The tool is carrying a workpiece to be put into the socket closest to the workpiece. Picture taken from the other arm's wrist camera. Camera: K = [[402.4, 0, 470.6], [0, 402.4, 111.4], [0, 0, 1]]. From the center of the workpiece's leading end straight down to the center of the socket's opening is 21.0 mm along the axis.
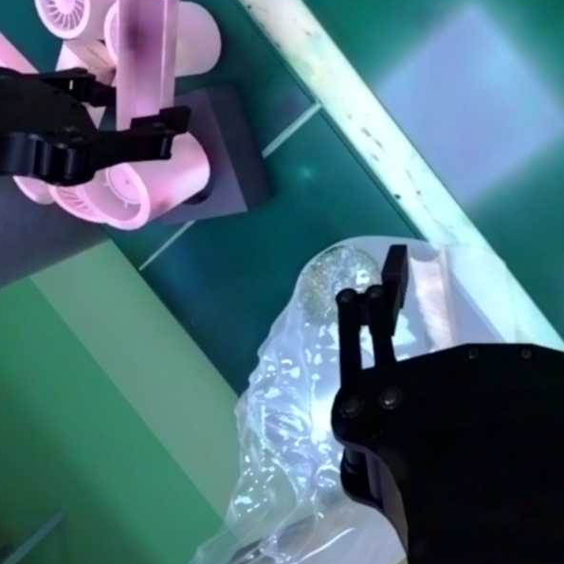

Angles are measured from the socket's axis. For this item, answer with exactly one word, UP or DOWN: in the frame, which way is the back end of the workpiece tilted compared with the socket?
DOWN

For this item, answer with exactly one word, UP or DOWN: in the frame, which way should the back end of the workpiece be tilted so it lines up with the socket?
UP

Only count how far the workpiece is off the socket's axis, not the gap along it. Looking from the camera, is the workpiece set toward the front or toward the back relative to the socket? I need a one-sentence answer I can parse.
It is set toward the front.

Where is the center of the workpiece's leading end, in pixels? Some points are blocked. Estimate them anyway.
(175, 159)

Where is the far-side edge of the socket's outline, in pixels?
(156, 178)

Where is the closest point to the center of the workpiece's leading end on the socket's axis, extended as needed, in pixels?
(158, 178)

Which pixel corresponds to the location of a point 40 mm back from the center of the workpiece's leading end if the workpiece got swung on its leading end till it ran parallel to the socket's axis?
(120, 177)
